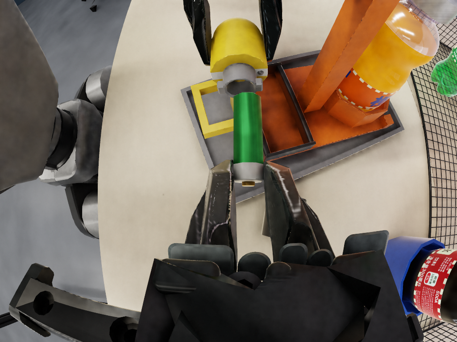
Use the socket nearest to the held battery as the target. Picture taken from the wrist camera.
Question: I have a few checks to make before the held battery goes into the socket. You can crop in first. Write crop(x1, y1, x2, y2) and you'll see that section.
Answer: crop(170, 30, 340, 200)
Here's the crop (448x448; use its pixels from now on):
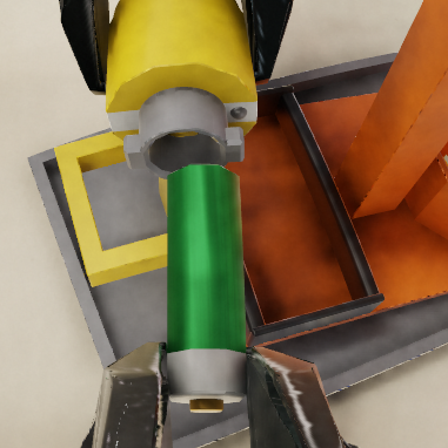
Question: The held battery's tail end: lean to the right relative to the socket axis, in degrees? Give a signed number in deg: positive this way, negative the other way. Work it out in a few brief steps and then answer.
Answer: Leading end at [202, 179]
30 mm back along its center line: [205, 324]
If it were straight, that would be at [210, 319]
The difference has a component of 4.9 px to the left
At about 5.53 px/mm, that's 4.9 / 5.53 = 0.9 mm
Its tail end leans asin(0.9 / 30) = 2° that way, so its leading end points to the right
=> -2
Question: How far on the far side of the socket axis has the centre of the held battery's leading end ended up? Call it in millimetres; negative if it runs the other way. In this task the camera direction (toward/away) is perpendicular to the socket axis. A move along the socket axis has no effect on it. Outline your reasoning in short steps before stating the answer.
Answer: Leading end at [202, 179], socket at [184, 156]
Gap along the axis ≈ 10.7 mm
Pushed straight in, it lands at [199, 137]
Its miss has a component of 18.3 px nearer to the camera
Scale that way ≈ 2.79 px/mm
Offset = 18.3 / 2.79 = 6.6 mm
=> -6.6
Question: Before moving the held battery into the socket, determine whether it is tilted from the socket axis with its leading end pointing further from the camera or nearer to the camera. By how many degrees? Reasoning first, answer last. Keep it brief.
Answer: Leading end at [202, 179]
30 mm back along its center line: [205, 324]
If it were straight, that would be at [210, 319]
The difference has a component of 6.1 px further from the camera
At about 1.9 px/mm, that's 6.1 / 1.9 = 3.2 mm
Its tail end leans asin(3.2 / 30) = 6° that way, so its leading end points nearer to the camera
=> nearer, 6 deg
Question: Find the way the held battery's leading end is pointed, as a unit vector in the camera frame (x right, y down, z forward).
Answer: [0.01, -0.99, 0.16]
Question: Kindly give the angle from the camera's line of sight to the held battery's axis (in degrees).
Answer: 62 deg
